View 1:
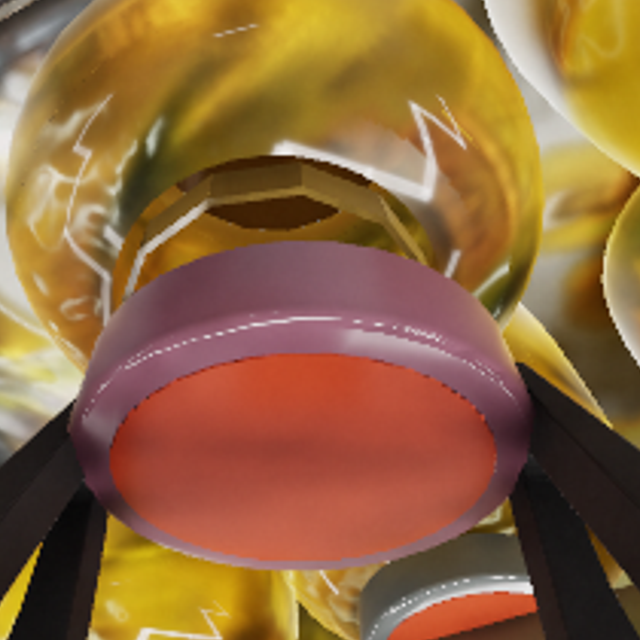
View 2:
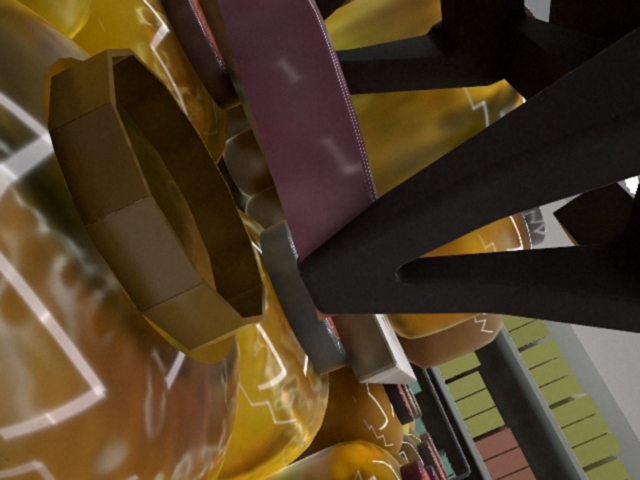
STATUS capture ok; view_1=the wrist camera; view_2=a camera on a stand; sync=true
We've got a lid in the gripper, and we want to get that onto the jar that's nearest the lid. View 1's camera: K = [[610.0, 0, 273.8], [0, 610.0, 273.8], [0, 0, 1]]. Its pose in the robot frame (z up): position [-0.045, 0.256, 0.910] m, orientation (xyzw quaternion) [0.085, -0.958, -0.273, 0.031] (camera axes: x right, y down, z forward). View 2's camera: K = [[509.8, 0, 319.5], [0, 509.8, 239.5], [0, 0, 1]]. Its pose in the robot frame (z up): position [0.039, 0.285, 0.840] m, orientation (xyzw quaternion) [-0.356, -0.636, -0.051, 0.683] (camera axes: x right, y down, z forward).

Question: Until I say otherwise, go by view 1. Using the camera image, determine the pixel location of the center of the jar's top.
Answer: (279, 334)
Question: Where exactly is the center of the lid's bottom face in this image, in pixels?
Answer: (299, 401)
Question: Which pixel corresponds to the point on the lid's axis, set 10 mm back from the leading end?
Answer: (301, 451)
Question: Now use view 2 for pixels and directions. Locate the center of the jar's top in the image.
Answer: (199, 188)
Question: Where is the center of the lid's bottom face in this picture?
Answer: (268, 159)
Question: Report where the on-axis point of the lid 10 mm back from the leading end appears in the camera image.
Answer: (312, 146)
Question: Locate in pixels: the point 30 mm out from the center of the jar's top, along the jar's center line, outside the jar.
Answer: (329, 126)
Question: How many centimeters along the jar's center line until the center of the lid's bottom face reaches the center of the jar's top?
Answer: 1.52 cm
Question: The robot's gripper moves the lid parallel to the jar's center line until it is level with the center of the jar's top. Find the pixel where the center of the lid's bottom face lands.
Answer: (205, 190)
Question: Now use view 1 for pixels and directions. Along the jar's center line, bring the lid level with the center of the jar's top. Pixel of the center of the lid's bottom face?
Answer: (295, 346)
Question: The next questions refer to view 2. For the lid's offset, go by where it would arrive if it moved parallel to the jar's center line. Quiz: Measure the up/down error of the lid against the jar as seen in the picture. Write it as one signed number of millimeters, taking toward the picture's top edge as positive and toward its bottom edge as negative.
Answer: -0.9 mm
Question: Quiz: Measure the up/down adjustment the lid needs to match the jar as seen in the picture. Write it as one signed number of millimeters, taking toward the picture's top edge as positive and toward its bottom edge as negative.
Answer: +0.9 mm
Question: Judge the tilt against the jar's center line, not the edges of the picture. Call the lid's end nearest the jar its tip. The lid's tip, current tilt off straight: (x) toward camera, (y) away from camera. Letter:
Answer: x
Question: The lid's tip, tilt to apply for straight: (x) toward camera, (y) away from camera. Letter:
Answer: y
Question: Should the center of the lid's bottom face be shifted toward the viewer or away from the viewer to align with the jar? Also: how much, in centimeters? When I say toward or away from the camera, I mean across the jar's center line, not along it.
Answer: toward, 0.44 cm
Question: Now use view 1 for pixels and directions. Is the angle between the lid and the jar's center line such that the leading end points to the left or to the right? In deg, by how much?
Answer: right, 1 degree
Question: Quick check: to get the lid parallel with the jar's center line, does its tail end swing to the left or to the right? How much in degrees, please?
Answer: right, 1 degree
